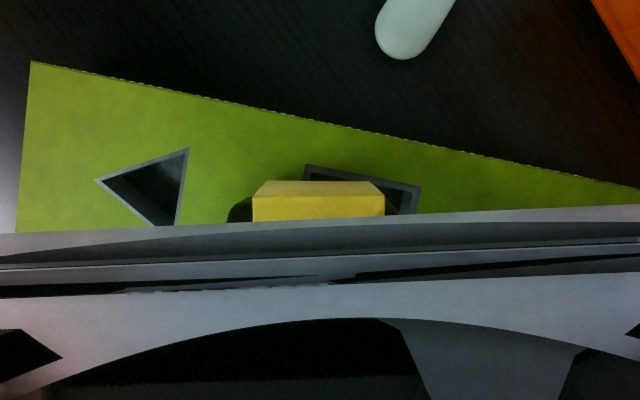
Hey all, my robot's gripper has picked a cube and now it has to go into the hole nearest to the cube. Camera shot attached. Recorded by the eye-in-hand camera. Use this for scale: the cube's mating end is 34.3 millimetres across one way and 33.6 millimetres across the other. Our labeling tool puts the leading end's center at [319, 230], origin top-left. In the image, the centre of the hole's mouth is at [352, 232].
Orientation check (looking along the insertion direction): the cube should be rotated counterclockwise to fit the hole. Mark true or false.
False
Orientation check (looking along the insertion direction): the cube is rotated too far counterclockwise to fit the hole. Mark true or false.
True
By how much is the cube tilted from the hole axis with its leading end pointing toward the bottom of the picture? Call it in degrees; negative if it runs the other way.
1
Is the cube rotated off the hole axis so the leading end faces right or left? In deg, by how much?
Left, 1 degree
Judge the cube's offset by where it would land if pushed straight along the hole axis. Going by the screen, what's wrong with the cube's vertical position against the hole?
It's high
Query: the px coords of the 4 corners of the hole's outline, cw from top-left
[311, 171], [415, 193], [391, 289], [291, 269]
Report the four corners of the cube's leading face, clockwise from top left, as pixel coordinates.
[266, 180], [372, 180], [369, 279], [267, 279]
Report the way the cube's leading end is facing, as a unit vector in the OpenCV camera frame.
[-0.01, -0.16, 0.99]
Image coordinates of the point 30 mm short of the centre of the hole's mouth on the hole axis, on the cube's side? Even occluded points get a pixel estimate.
[359, 259]
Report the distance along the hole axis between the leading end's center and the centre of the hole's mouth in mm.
Unclear from nearly end-on: about 0 to 12 mm. A side view would settle it.
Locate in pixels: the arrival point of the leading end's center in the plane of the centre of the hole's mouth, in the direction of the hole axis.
[319, 228]
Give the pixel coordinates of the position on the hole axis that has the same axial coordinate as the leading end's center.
[352, 234]
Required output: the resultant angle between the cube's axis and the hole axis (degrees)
1 degree
